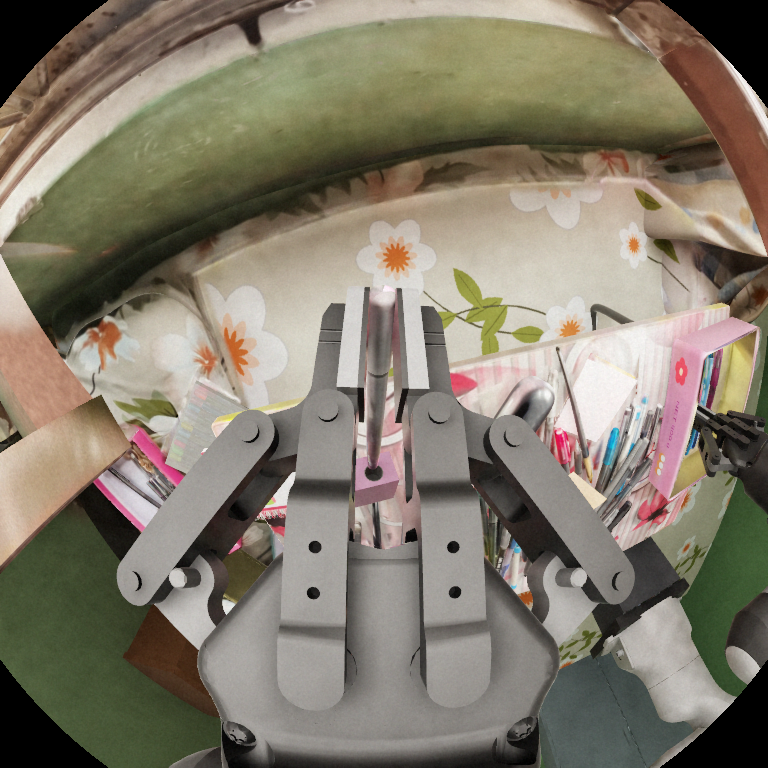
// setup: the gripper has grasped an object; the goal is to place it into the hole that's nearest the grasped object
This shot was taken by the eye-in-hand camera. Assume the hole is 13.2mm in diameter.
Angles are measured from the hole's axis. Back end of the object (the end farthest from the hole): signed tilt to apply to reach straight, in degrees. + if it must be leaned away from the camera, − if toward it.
4.5°
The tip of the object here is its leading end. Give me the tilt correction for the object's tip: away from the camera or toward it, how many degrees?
Toward the camera, 4.5°
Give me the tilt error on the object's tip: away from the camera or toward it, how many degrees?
Away from the camera, 4.5°
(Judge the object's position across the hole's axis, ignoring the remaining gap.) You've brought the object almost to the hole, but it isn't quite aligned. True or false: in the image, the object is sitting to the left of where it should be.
True
